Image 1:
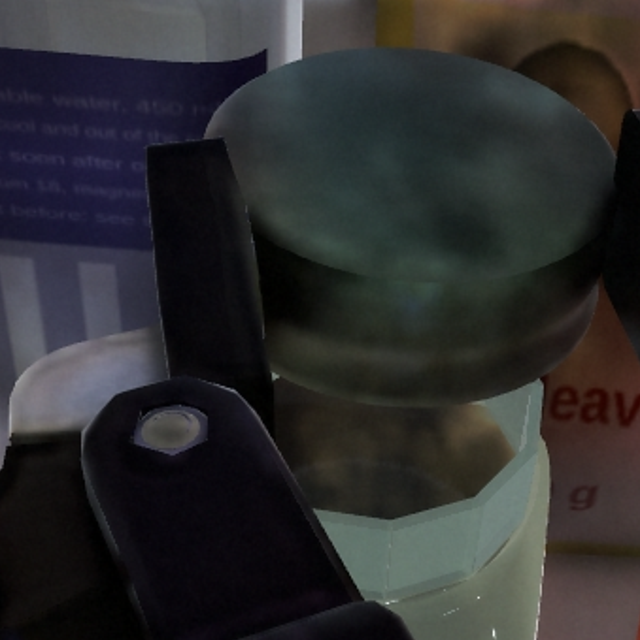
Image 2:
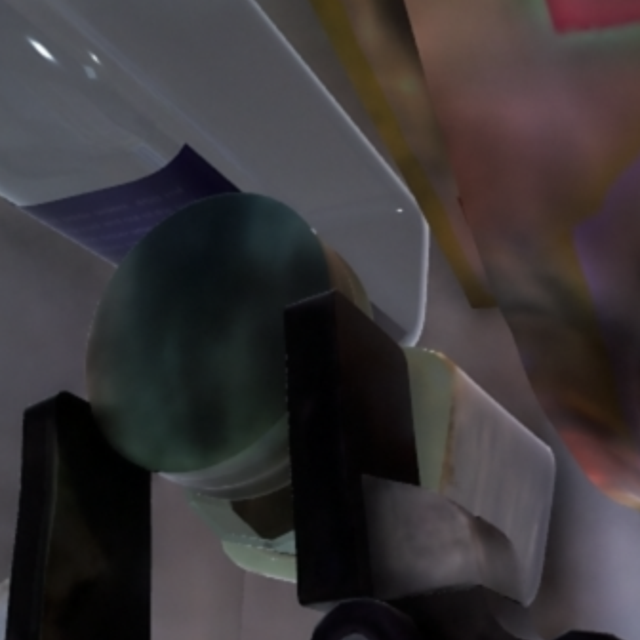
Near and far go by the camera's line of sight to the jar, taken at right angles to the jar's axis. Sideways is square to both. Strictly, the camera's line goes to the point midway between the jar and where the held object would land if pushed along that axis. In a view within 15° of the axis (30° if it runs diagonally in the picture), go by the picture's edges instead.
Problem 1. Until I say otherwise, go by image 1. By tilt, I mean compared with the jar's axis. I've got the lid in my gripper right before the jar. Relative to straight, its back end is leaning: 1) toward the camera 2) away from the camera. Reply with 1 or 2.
2
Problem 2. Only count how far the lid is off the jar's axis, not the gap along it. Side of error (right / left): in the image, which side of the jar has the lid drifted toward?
Right
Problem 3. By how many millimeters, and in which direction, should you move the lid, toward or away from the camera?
9.3 mm toward the camera
